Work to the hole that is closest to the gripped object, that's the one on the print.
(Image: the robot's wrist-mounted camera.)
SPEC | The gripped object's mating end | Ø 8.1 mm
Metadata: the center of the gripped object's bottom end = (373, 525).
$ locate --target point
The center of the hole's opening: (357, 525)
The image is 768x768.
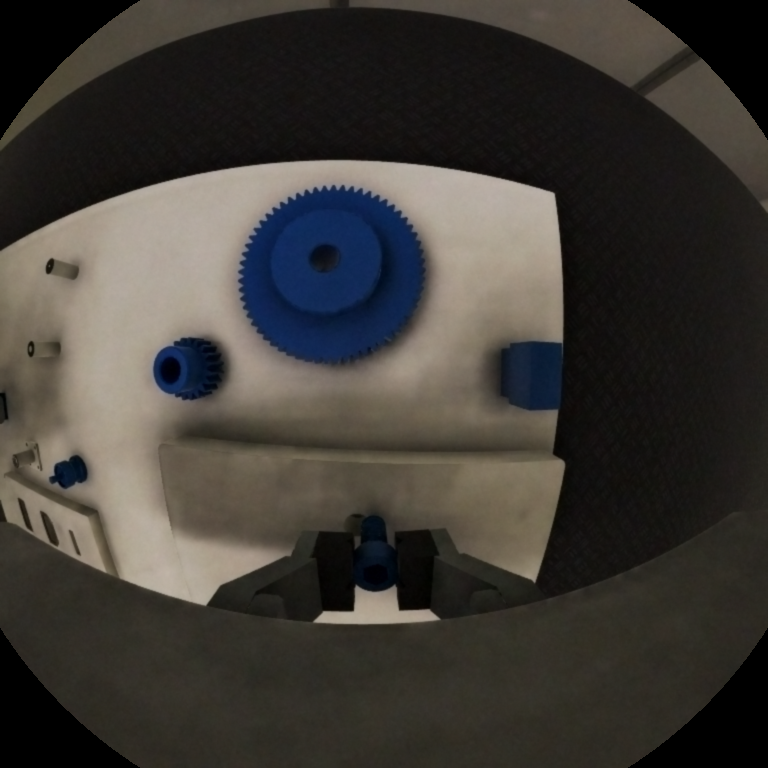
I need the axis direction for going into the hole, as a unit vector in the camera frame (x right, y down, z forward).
[-0.05, -0.08, 1.00]
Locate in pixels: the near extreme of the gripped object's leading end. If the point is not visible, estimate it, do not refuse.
(373, 514)
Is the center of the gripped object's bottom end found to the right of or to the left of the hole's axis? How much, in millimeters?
right, 5 mm
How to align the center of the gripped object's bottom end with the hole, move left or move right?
left
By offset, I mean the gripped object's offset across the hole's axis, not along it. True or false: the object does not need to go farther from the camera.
False
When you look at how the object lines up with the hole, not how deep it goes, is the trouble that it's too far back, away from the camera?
No
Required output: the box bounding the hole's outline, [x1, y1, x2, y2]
[344, 514, 370, 536]
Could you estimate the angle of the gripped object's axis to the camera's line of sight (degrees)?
29°
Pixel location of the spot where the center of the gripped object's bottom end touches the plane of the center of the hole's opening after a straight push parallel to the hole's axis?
(373, 524)
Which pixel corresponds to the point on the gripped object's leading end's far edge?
(373, 535)
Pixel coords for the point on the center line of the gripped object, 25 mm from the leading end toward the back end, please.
(375, 568)
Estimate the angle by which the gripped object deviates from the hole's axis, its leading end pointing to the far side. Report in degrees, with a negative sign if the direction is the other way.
1
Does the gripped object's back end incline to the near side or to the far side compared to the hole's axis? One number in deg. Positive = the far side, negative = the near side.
-1
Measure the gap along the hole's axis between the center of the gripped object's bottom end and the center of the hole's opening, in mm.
1 mm
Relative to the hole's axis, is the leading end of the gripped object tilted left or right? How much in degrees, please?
0°
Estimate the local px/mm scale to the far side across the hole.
2.5
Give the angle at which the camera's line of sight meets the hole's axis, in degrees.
31°
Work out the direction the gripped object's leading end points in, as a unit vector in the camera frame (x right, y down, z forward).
[-0.05, -0.06, 1.00]
